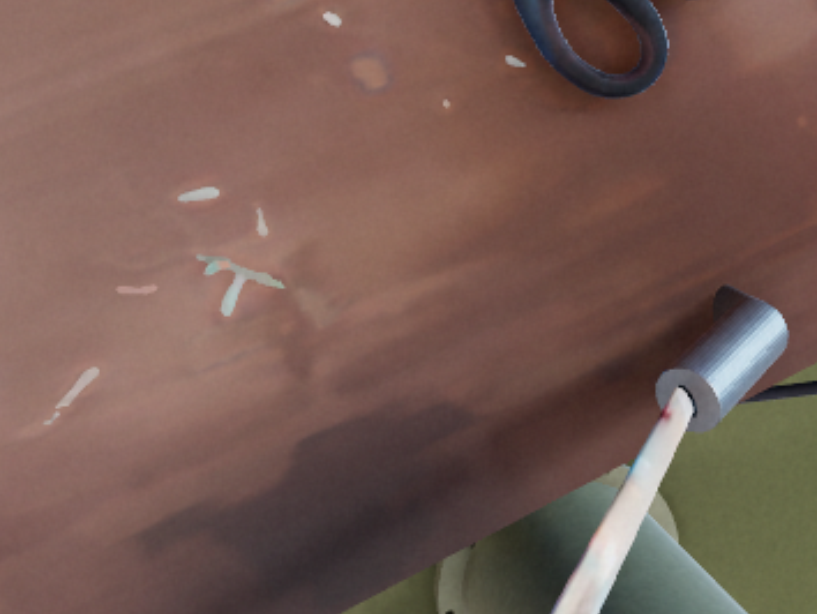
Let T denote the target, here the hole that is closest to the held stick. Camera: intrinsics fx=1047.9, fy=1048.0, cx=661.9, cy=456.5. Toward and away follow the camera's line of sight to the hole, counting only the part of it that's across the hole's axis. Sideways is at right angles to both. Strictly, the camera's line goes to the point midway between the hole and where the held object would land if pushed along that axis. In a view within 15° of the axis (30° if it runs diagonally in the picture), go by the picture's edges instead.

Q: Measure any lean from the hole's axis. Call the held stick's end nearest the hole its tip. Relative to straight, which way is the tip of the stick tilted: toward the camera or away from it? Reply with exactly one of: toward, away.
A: away
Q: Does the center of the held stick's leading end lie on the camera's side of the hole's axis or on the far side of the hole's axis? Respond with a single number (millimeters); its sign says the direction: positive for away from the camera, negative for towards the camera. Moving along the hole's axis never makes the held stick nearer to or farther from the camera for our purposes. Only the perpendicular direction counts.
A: -2.3
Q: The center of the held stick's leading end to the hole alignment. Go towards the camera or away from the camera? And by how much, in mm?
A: away, 2.3 mm
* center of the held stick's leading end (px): (684, 399)
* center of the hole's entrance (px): (687, 401)
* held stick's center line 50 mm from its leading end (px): (639, 491)
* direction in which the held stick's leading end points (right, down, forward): [0.23, -0.48, 0.85]
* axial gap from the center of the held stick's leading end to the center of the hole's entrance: 2.9 mm
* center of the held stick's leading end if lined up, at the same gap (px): (682, 406)
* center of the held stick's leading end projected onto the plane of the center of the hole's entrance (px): (689, 394)
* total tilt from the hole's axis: 18°
